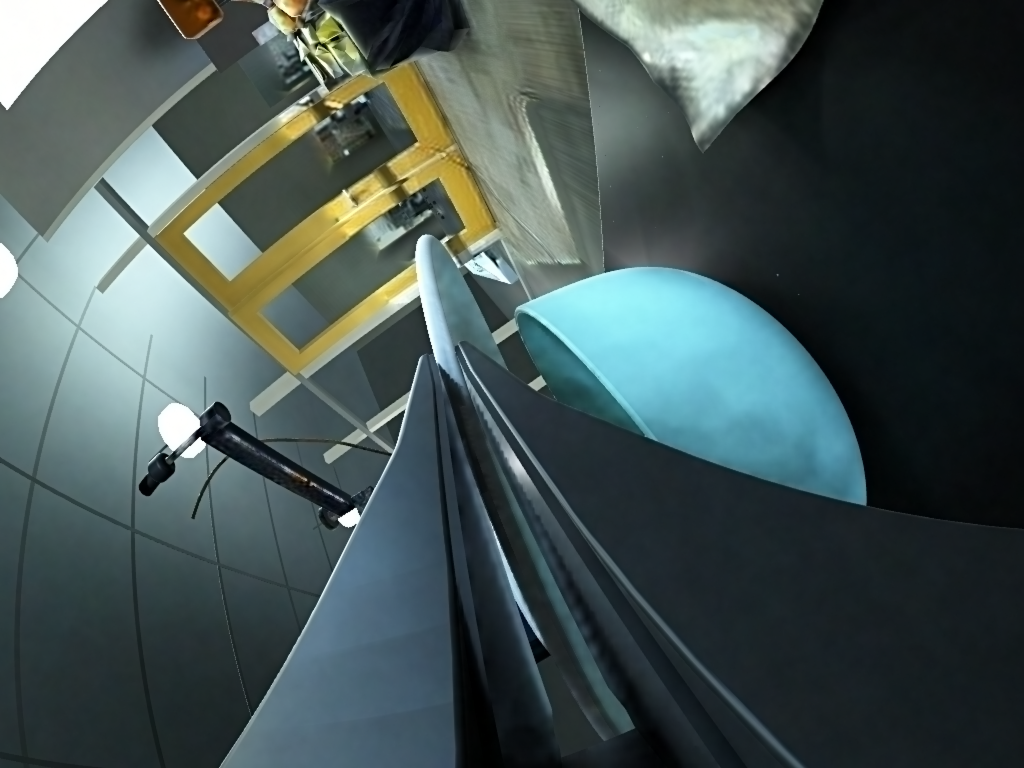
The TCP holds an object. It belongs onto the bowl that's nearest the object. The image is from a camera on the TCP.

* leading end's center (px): (545, 487)
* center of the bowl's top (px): (639, 495)
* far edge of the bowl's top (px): (620, 497)
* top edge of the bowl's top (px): (515, 327)
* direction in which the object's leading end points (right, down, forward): [0.92, -0.38, -0.05]
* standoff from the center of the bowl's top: 27.6 mm
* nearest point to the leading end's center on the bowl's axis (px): (581, 536)
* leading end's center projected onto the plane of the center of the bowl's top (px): (607, 443)
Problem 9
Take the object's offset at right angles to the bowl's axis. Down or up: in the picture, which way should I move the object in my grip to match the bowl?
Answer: down
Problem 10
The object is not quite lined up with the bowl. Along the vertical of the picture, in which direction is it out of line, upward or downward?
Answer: Upward
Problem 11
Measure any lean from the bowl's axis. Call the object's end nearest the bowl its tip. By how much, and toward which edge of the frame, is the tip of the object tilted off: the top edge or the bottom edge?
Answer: 13° toward the bottom edge
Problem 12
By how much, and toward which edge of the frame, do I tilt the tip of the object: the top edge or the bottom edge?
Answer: 13° toward the top edge
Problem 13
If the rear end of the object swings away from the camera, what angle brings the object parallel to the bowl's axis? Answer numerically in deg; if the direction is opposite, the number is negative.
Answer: -1
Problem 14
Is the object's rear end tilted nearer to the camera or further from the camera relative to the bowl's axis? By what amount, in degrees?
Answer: further, 1 deg
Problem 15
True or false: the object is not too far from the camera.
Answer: True
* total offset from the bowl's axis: 28.2 mm
